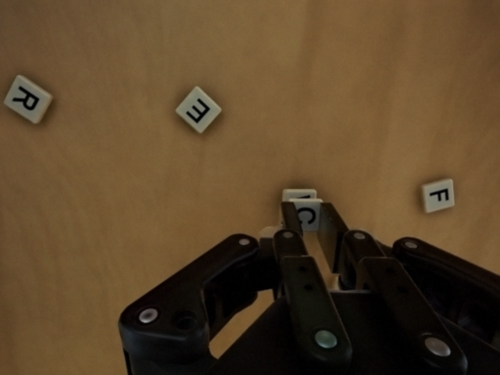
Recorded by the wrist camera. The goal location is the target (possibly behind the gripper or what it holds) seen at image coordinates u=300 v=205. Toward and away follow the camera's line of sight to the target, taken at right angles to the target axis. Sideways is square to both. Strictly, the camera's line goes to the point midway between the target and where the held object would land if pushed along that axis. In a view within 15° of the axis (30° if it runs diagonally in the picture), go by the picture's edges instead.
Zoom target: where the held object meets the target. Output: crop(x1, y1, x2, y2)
crop(260, 160, 360, 260)
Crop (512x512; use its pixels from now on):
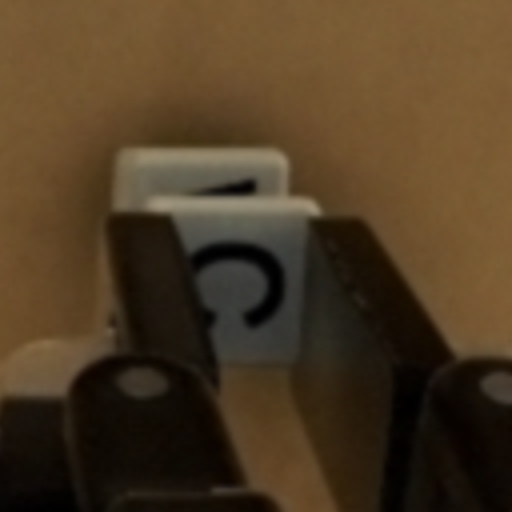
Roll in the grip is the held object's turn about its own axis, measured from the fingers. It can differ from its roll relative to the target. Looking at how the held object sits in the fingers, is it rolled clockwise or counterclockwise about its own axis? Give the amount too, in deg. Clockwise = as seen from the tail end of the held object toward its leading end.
0°
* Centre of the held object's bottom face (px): (224, 275)
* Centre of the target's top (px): (206, 233)
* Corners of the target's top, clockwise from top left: (131, 157), (292, 157), (279, 306), (123, 306)
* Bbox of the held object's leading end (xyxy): [135, 193, 316, 355]
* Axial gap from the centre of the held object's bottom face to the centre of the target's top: 12.5 mm
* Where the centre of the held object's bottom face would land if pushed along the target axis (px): (203, 233)
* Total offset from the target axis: 0.4 mm
